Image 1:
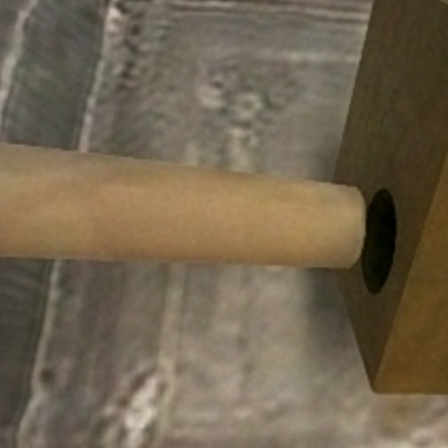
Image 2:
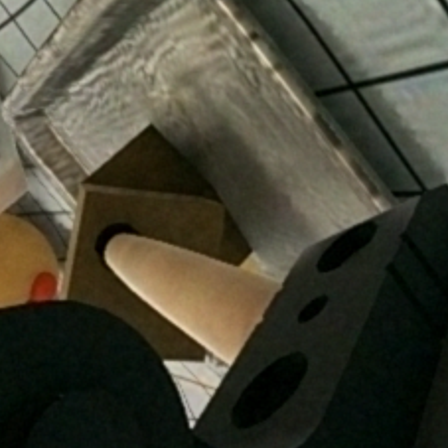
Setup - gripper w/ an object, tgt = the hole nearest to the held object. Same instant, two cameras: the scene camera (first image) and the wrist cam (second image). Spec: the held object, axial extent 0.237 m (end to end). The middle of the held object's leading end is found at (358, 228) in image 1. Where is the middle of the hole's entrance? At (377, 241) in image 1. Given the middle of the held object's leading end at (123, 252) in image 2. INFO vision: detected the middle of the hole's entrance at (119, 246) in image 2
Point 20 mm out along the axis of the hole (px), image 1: (235, 226)
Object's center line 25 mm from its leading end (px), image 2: (136, 259)
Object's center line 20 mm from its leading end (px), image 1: (213, 215)
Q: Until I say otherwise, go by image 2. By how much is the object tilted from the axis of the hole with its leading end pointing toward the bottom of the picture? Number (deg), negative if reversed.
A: +3
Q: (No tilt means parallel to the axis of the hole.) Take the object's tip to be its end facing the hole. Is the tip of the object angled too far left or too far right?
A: Too far left
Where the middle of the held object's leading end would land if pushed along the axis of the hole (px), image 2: (122, 250)
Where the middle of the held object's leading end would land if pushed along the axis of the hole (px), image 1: (377, 230)
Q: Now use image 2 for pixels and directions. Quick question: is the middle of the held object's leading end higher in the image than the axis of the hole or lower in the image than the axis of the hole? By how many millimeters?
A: 1.3 mm lower
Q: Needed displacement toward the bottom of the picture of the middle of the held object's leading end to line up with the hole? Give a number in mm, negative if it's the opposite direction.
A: -1.3
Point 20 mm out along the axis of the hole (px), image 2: (125, 255)
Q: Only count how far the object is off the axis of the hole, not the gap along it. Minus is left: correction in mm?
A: -1.0 mm
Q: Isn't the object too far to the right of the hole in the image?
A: Yes
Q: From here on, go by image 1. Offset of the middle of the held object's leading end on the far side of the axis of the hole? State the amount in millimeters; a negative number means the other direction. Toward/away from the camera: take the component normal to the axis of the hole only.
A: +0.5
